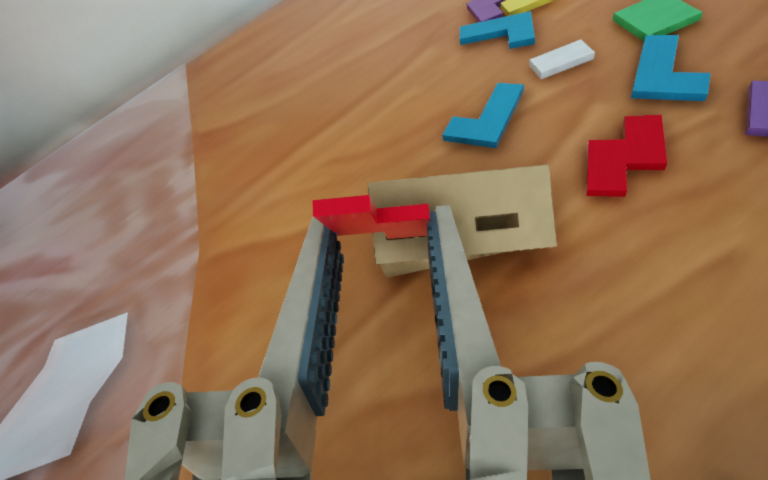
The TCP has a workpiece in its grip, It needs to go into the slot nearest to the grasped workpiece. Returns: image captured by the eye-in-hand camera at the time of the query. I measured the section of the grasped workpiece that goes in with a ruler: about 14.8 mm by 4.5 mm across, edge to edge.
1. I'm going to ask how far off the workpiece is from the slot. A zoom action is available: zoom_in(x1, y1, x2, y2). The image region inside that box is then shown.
zoom_in(350, 190, 450, 290)
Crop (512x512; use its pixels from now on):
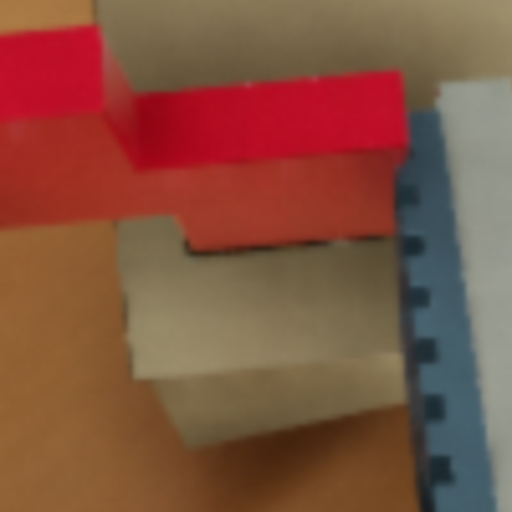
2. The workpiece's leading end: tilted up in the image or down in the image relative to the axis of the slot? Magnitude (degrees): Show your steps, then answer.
Leading end at [294, 211]
30 mm back along its center line: [272, 118]
If it were straight, that would be at [322, 203]
The difference has a component of 85.4 px up in the image
At about 17.94 px/mm, that's 85.4 / 17.94 = 4.8 mm
Its tail end leans asin(4.8 / 30) = 9° that way, so its leading end points down in the image
=> Down, 9°
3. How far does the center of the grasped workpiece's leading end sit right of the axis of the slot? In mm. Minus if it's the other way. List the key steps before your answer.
Leading end at [294, 211], slot at [291, 210]
Gap along the axis ≈ 2.3 mm
Pushed straight in, it lands at [293, 212]
Its miss has a component of 1.3 px right
Scale that way ≈ 14.01 px/mm
Offset = 1.3 / 14.01 = 0.1 mm
=> +0.1
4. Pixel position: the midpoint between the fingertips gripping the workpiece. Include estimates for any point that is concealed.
[171, 252]
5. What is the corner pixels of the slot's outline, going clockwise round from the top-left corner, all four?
[178, 183], [397, 161], [405, 237], [186, 259]
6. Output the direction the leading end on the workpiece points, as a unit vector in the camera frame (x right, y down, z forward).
[0.10, 0.15, 0.98]
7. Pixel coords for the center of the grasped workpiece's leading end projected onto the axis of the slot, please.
[293, 210]
